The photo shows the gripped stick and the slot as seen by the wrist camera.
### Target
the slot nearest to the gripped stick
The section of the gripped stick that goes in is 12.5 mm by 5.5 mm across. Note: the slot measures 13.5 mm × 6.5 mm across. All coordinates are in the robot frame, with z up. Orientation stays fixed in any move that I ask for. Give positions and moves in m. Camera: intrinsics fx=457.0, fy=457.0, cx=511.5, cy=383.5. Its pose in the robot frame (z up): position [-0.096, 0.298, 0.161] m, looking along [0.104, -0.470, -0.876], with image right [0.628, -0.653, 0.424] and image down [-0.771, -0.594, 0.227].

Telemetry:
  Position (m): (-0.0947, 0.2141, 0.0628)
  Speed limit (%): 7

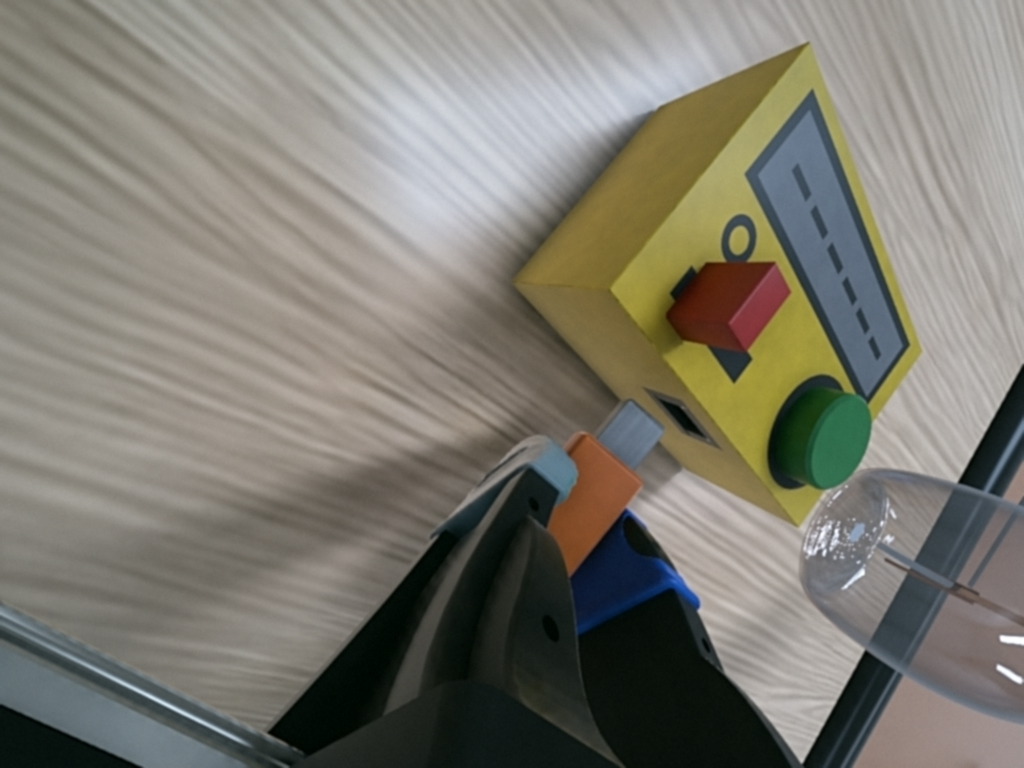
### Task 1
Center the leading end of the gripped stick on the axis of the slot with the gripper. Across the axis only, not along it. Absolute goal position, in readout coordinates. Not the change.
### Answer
(-0.0947, 0.2009, 0.0613)
